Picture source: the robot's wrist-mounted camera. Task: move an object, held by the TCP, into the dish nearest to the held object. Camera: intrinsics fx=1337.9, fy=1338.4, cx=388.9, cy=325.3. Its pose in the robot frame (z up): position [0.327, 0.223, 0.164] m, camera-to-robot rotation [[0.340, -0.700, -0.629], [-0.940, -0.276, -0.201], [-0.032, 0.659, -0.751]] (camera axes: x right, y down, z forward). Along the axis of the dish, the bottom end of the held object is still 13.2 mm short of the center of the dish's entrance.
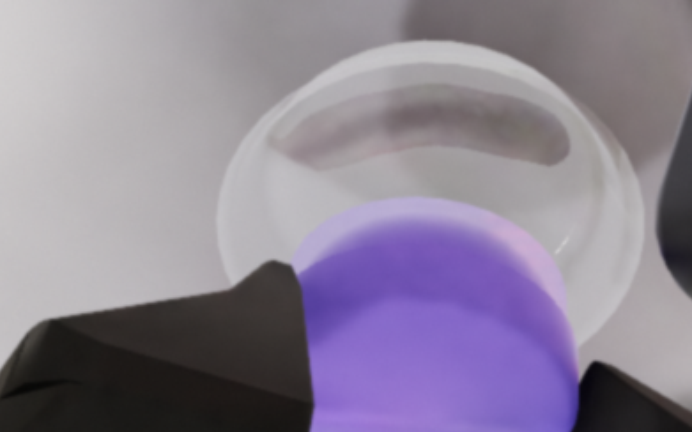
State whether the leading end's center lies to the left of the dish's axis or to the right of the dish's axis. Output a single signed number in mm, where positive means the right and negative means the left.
0
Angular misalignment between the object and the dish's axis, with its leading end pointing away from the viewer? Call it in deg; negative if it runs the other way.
-6
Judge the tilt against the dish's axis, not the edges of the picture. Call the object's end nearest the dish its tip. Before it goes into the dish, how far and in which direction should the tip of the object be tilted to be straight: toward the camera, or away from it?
6° away from the camera
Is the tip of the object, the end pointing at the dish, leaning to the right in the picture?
Yes
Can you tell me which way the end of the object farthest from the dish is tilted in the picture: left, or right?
Left
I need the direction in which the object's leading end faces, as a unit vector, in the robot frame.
[0.13, -0.02, -0.99]
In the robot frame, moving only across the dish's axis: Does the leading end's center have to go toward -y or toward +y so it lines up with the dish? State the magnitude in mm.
0 mm
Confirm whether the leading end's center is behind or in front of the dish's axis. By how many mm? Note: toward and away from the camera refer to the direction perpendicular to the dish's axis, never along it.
0 mm
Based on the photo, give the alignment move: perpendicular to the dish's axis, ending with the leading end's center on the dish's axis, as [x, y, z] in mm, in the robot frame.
[0.2, -0.3, 0.0]
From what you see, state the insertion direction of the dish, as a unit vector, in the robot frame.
[0.00, 0.00, -1.00]
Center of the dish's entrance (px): (429, 239)
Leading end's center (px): (425, 300)
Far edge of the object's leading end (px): (425, 390)
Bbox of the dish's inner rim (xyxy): [230, 64, 630, 384]
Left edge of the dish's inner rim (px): (228, 236)
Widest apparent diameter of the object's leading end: 280 px
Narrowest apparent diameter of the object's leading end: 189 px
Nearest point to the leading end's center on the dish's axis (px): (428, 299)
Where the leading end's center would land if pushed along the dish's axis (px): (426, 240)
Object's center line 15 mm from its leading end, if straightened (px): (424, 377)
